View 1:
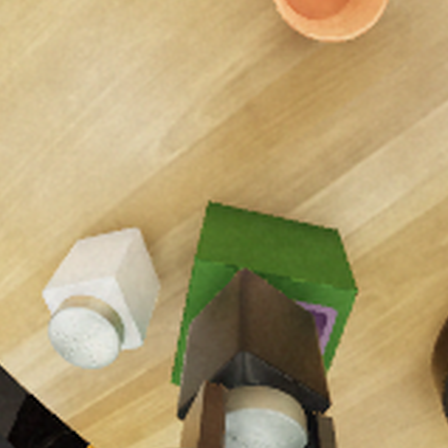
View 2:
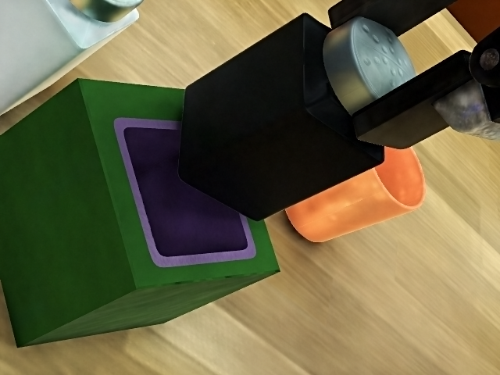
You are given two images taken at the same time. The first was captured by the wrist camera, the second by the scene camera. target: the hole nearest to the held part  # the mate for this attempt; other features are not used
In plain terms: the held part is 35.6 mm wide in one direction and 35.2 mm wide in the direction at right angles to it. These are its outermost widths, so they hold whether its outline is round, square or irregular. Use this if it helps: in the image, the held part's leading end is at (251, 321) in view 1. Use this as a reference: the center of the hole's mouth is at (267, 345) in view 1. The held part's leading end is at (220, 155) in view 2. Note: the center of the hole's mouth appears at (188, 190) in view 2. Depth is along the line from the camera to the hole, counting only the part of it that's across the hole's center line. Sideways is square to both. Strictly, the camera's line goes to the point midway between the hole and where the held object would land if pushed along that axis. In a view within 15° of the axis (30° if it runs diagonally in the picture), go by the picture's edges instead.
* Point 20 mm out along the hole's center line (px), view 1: (268, 376)
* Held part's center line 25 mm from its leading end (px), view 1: (252, 361)
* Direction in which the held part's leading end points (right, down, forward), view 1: [-0.09, -0.33, 0.94]
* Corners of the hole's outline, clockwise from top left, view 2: (121, 126), (213, 131), (250, 249), (158, 257)
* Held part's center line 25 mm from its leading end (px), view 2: (278, 123)
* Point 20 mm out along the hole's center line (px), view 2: (234, 164)
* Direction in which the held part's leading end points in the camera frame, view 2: [-0.71, 0.36, 0.60]
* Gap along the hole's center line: 5.1 mm
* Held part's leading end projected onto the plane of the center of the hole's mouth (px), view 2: (208, 162)
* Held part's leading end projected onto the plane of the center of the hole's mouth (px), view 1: (251, 313)
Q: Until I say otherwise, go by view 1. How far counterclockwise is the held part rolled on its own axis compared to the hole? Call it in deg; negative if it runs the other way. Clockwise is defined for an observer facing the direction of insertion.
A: -26.2
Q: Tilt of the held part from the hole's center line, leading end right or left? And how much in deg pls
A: 1.0 degrees left
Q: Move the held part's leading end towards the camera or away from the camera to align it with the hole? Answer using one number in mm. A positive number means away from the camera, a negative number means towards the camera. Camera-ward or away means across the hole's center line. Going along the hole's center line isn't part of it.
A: 15.2
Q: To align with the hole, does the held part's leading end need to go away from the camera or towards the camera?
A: Away
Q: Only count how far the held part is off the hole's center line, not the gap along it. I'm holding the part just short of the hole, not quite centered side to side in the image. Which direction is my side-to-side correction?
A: Rightward.
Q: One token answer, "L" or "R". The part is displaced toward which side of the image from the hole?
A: L
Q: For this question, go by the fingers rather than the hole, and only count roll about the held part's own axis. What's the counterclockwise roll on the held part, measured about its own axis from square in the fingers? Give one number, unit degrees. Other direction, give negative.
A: -16.6
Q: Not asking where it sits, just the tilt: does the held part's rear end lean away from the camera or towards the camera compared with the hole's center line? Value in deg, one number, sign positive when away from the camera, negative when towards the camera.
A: 0.3
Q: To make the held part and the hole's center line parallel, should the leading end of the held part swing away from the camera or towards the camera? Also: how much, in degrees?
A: 0.3 degrees away
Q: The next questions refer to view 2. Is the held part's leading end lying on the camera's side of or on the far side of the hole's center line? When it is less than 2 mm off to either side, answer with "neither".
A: Far side
